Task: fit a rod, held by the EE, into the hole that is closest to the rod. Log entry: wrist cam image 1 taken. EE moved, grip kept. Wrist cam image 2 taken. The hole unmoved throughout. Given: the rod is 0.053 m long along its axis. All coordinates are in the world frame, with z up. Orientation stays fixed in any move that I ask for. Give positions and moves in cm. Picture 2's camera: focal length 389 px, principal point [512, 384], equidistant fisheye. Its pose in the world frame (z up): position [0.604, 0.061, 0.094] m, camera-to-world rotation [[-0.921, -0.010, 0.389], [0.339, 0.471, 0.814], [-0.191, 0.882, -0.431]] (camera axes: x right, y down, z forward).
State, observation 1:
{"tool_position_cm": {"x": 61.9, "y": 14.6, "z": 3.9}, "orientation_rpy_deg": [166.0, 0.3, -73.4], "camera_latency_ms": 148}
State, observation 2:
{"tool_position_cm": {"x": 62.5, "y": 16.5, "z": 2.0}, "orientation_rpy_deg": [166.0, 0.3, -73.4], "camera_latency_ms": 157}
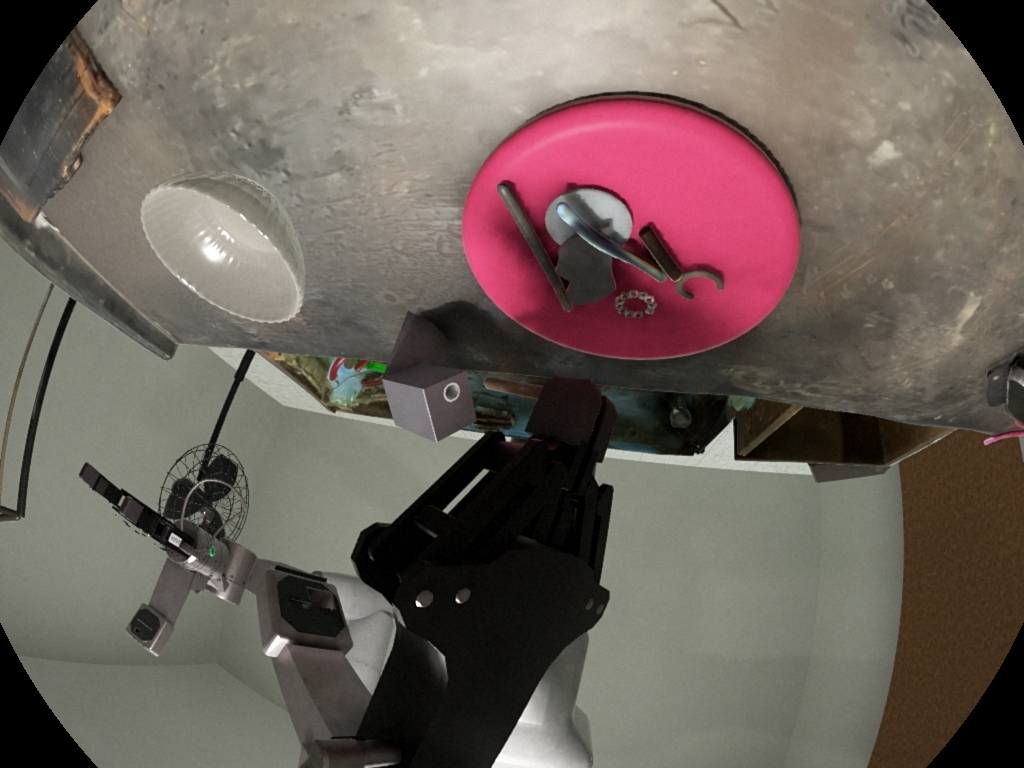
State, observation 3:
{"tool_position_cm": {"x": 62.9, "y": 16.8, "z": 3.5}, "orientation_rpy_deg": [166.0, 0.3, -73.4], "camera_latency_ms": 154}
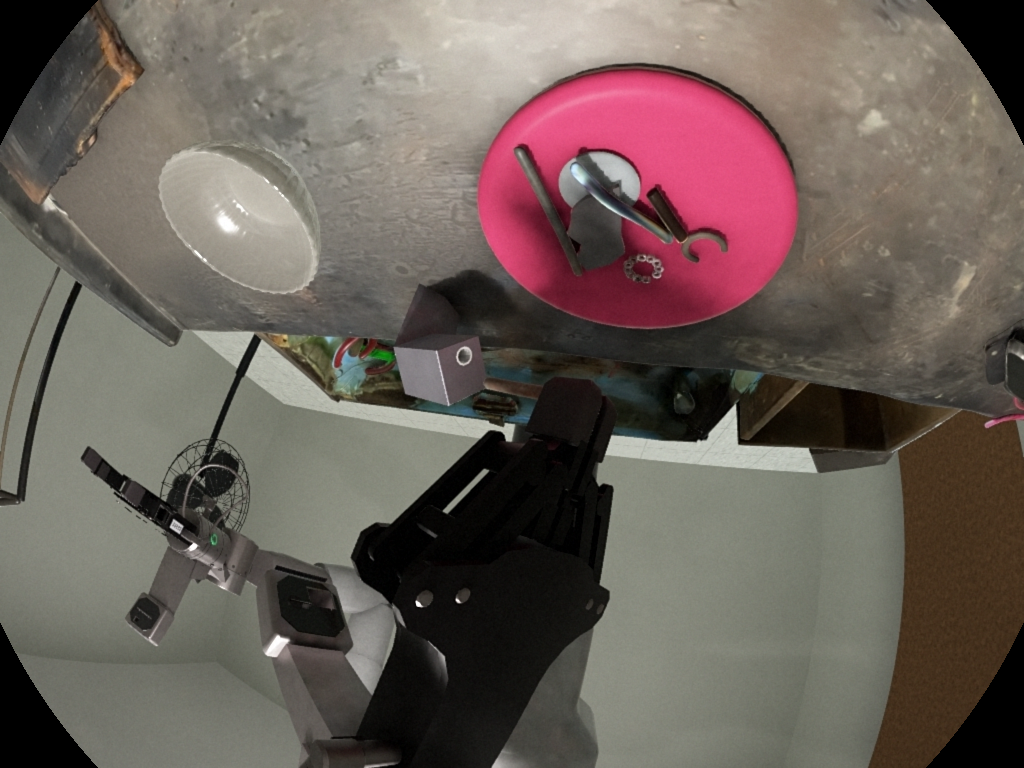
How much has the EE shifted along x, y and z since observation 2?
{"x": 0.4, "y": 0.3, "z": 1.5}
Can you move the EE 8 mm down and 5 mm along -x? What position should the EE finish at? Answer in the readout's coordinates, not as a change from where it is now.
{"x": 62.4, "y": 16.8, "z": 2.7}
